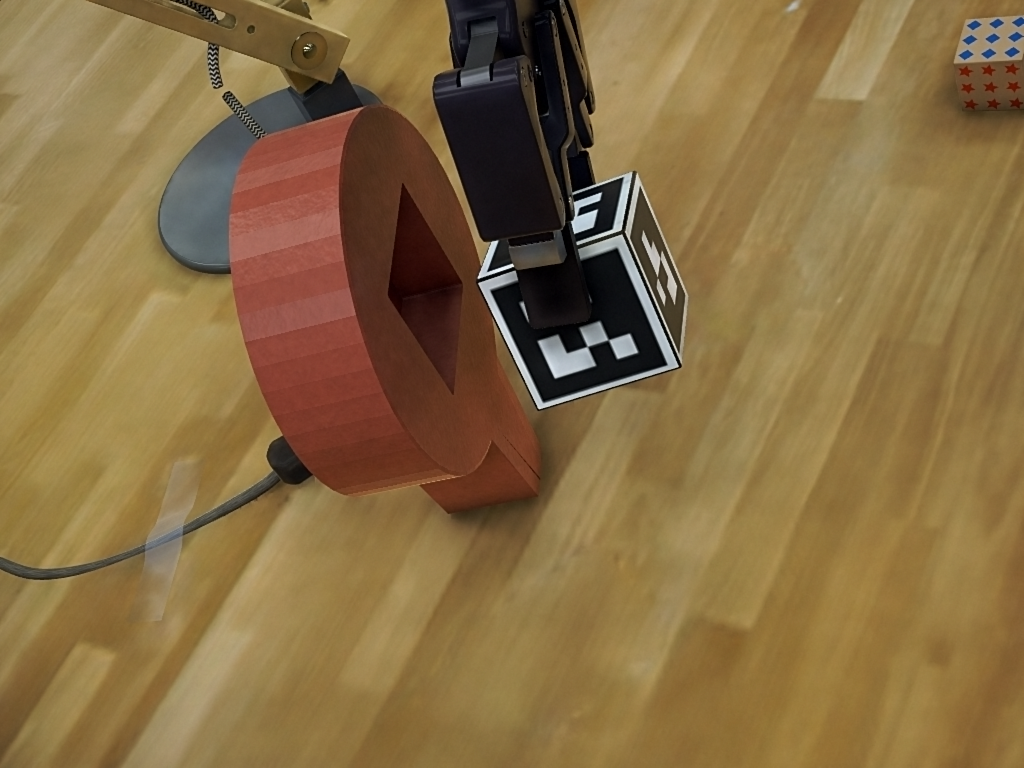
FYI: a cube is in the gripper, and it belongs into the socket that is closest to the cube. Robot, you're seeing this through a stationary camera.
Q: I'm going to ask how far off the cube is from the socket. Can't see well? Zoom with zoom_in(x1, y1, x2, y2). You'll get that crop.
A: zoom_in(220, 90, 750, 620)
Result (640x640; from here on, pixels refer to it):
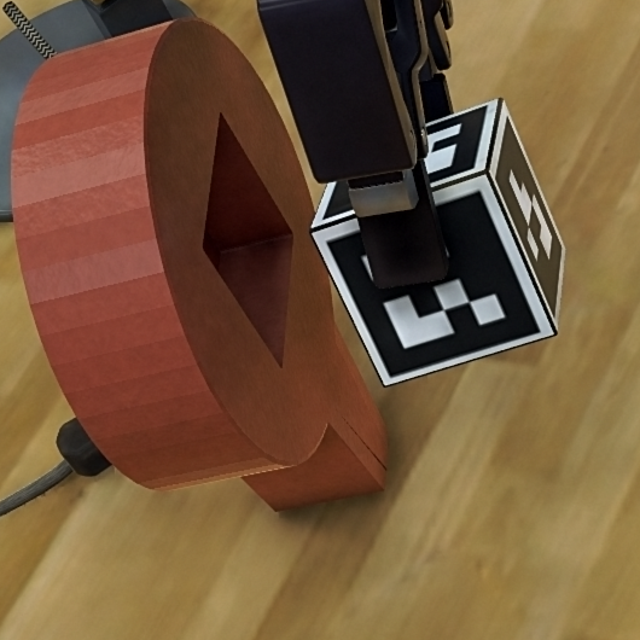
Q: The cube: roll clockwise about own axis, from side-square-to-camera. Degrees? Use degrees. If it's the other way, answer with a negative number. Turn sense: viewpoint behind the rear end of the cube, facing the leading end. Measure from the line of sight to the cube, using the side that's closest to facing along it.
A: -23
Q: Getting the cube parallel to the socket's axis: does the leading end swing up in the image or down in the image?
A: Up
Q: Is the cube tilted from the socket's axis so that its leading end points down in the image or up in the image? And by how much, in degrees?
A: 5° down
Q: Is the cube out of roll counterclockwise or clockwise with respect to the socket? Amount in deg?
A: 21° clockwise
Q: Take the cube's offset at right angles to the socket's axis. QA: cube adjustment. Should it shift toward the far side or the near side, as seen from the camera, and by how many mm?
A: Near side, 5.8 mm
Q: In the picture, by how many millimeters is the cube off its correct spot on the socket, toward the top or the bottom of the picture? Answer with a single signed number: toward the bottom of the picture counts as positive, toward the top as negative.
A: +16.4 mm
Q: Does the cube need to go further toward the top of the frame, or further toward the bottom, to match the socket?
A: Further toward the top
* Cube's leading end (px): [359, 268]
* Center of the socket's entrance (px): [251, 240]
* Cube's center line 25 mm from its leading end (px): [433, 244]
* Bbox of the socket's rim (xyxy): [202, 110, 293, 369]
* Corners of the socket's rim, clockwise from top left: [220, 110], [293, 234], [282, 369], [202, 248]
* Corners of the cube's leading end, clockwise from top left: [336, 153], [405, 302], [383, 389], [306, 231]
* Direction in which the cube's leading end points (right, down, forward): [-0.91, 0.28, 0.32]
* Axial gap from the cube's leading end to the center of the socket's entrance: 30.4 mm
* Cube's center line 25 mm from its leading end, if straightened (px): [435, 250]
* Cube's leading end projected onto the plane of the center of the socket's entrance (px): [269, 290]
